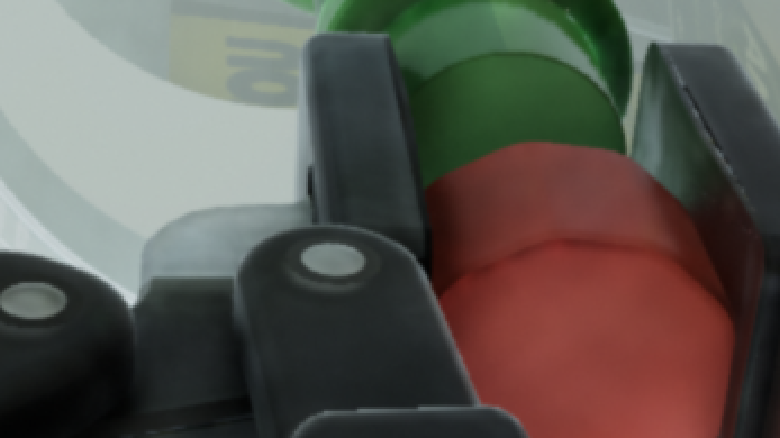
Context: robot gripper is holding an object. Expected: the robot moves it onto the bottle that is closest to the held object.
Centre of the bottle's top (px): (502, 166)
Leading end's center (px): (539, 279)
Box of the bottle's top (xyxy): [377, 53, 627, 274]
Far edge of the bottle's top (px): (536, 269)
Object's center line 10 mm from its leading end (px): (562, 351)
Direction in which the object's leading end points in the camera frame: [-0.01, -0.40, 0.92]
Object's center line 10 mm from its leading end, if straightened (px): (564, 354)
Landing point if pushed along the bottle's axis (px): (508, 187)
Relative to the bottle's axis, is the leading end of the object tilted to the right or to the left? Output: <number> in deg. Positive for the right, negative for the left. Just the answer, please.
+0.3
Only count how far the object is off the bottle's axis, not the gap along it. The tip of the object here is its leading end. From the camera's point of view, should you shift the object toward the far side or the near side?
The near side
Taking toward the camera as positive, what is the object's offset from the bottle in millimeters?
-2.1 mm
